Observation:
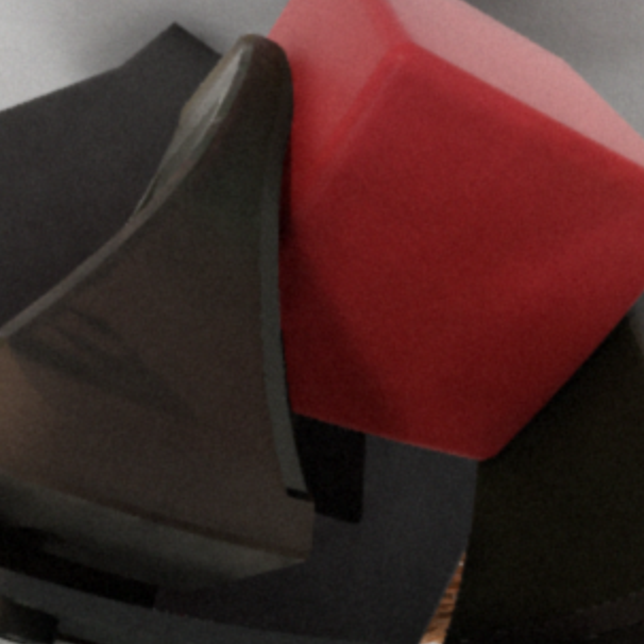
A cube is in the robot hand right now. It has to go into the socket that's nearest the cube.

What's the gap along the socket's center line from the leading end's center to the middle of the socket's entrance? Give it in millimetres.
19.3 mm
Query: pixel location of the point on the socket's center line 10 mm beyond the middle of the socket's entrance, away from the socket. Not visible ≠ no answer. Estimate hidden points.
[291, 329]
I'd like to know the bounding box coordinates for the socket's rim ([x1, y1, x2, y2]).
[86, 172, 370, 526]
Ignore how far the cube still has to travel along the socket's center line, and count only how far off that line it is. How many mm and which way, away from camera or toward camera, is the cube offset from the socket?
2.3 mm toward the camera.
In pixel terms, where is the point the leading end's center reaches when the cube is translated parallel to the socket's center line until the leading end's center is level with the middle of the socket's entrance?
[247, 357]
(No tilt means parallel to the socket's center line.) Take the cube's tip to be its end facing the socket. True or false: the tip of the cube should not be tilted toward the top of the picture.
False
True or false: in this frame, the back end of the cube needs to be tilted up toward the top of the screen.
False
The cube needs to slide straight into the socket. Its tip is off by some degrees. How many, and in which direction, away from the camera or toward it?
8 degrees, toward the camera.
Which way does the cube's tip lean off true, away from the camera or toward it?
Toward
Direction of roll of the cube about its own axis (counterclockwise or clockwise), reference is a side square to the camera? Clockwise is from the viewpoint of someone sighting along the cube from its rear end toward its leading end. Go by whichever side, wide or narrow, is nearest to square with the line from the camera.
counterclockwise
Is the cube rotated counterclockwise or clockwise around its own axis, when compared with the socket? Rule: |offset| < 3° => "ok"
ok
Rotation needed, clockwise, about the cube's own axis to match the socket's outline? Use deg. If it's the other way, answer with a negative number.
0
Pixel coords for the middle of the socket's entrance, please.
[255, 350]
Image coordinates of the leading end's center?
[322, 315]
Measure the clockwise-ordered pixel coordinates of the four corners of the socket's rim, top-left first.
[161, 172], [370, 293], [361, 526], [86, 422]
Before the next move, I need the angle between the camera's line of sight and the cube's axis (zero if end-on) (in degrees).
59°
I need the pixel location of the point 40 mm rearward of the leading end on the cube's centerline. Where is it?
[474, 114]
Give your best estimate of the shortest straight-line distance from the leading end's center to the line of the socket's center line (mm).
2.4 mm
